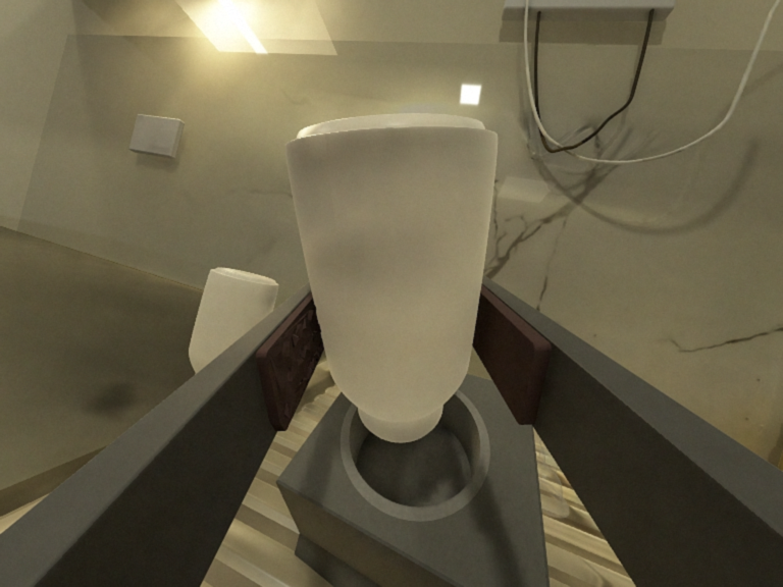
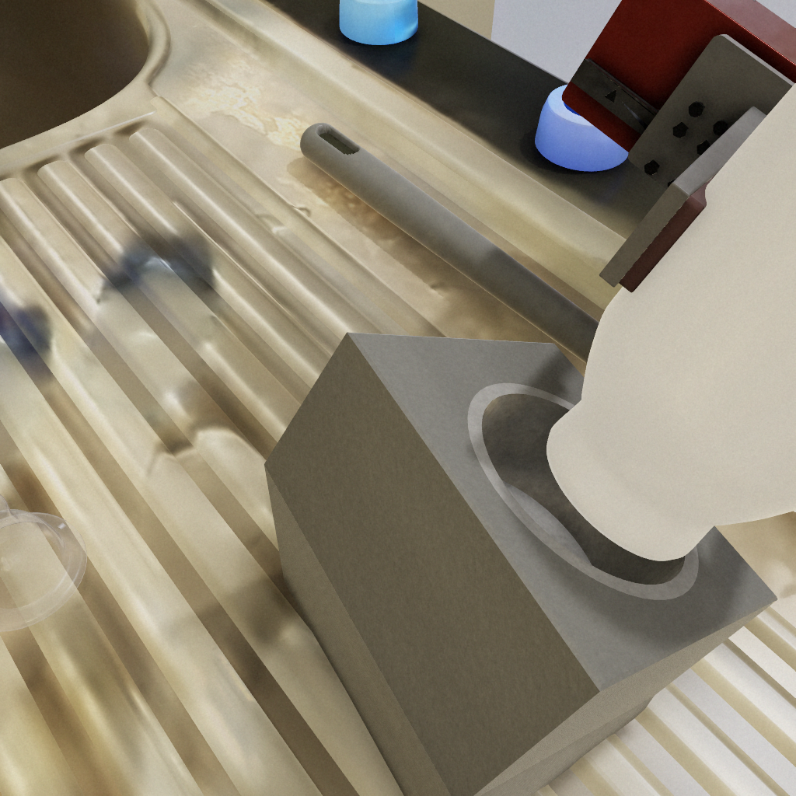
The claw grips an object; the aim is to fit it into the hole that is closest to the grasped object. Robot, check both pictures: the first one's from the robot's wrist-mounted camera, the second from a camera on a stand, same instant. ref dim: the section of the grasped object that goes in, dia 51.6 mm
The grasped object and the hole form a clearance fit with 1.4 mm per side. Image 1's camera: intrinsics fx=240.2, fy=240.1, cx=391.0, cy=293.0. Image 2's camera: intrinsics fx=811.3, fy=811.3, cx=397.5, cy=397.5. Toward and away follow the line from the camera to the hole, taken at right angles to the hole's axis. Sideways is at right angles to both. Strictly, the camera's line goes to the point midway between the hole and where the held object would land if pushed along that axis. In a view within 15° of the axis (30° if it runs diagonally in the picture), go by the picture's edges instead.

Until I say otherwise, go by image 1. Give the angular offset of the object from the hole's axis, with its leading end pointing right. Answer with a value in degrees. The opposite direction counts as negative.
+1.1
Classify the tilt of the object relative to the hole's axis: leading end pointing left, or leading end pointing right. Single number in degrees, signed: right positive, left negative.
+1.1
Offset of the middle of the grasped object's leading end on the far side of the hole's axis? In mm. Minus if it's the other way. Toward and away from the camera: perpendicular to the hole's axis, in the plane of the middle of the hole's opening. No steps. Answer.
+7
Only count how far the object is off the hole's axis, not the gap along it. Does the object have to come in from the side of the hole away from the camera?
Yes
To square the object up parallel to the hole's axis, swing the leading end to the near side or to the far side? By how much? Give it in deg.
Far side, 0.5°
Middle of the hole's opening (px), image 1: (413, 427)
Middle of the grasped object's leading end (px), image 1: (400, 402)
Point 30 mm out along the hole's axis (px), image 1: (414, 376)
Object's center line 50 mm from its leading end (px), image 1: (396, 304)
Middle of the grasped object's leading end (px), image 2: (615, 490)
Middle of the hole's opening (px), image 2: (585, 480)
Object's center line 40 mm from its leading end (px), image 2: (756, 354)
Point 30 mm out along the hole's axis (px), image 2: (676, 385)
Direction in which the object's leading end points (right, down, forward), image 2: [-0.51, 0.69, 0.52]
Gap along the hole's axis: 7 mm
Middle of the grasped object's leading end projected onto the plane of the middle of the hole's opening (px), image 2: (595, 510)
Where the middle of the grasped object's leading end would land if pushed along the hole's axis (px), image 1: (400, 412)
